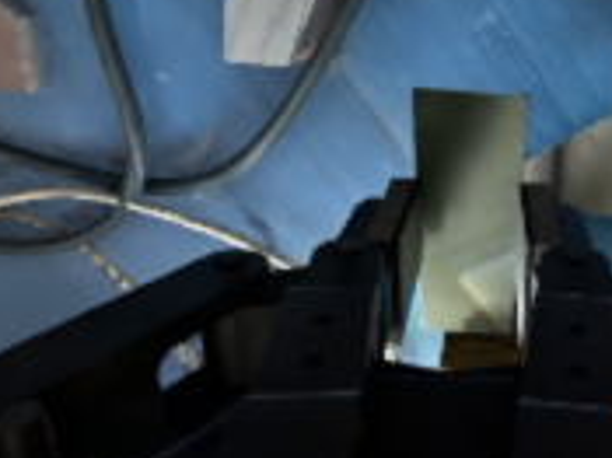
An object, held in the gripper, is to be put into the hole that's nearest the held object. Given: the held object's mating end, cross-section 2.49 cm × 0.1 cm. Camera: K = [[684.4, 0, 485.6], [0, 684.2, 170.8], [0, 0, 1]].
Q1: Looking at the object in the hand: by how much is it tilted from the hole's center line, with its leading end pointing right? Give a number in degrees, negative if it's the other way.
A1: -1
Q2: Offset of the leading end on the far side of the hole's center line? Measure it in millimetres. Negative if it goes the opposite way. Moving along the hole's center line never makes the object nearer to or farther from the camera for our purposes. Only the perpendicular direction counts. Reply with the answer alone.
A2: 2.5
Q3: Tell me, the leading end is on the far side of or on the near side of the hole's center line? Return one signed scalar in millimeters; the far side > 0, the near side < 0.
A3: 2.5
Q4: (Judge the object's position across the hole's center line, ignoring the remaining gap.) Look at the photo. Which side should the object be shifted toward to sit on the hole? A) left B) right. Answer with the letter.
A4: B
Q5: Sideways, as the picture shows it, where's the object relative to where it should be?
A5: Too far left
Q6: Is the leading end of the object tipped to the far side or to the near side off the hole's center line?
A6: far side
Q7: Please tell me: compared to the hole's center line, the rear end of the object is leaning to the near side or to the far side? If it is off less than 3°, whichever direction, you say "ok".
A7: near side
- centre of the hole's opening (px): (508, 346)
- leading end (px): (466, 332)
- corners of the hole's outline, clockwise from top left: (460, 342), (557, 346), (557, 350), (460, 346)
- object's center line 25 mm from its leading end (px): (467, 258)
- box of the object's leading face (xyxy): [422, 327, 510, 336]
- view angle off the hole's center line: 56°
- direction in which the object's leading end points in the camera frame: [-0.03, 0.85, 0.52]
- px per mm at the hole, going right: 3.8
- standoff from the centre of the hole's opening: 2.3 mm
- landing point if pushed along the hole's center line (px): (466, 339)
